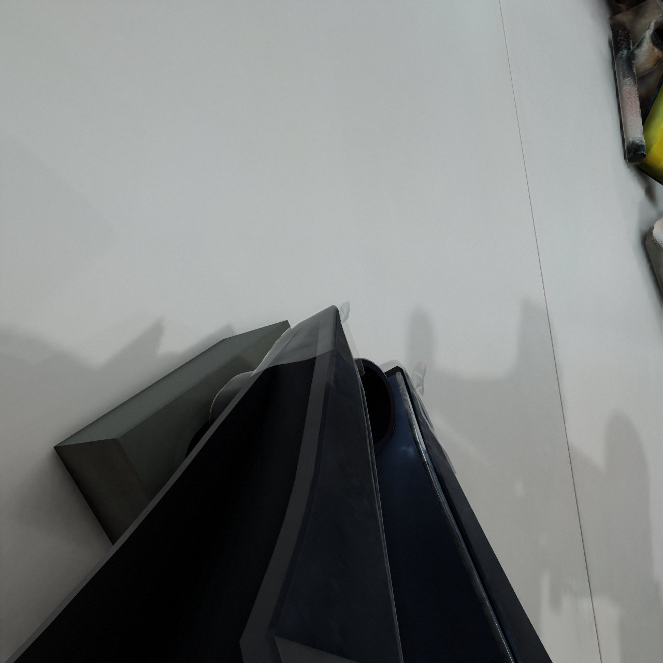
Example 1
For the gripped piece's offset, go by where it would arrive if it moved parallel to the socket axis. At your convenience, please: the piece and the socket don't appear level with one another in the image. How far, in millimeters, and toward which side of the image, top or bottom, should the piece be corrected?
Toward the bottom, 8 mm

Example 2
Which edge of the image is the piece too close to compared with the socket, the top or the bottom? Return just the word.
top

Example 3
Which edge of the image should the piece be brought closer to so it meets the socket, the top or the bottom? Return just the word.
bottom

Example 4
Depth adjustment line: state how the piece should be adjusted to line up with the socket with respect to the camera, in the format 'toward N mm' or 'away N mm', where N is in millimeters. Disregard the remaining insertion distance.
away 1 mm

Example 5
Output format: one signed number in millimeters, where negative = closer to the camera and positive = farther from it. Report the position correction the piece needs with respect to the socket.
1

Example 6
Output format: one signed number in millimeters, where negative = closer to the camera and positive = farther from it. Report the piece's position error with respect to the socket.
-1
